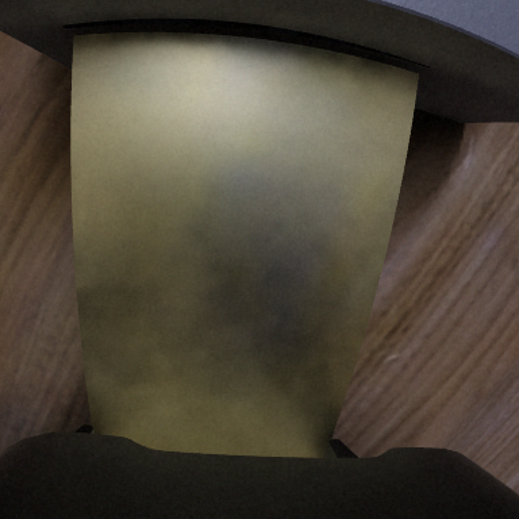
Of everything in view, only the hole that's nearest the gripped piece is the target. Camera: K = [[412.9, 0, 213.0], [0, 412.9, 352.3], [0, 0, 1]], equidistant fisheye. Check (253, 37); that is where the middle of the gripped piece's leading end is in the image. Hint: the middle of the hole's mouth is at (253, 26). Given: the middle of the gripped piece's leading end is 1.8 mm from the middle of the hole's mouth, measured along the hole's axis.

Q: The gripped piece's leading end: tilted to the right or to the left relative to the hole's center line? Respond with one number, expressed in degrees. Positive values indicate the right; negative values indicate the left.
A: 0.2
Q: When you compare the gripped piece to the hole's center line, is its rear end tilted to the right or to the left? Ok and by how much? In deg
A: left, 0.2°
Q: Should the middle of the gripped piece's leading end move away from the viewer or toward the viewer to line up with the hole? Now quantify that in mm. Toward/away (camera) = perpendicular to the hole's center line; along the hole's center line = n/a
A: toward, 3.1 mm
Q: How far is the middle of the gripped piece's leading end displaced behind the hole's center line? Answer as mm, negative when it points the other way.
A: 3.1
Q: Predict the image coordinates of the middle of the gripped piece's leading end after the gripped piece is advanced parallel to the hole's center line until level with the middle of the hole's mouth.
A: (253, 31)
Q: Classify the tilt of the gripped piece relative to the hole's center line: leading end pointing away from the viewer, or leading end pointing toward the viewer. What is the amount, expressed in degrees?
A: toward, 5.8°
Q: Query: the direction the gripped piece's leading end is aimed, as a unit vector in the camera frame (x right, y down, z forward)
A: [0.08, -0.84, -0.54]
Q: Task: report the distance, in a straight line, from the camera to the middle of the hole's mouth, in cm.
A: 9.8 cm
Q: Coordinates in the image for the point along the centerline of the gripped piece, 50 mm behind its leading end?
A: (233, 242)
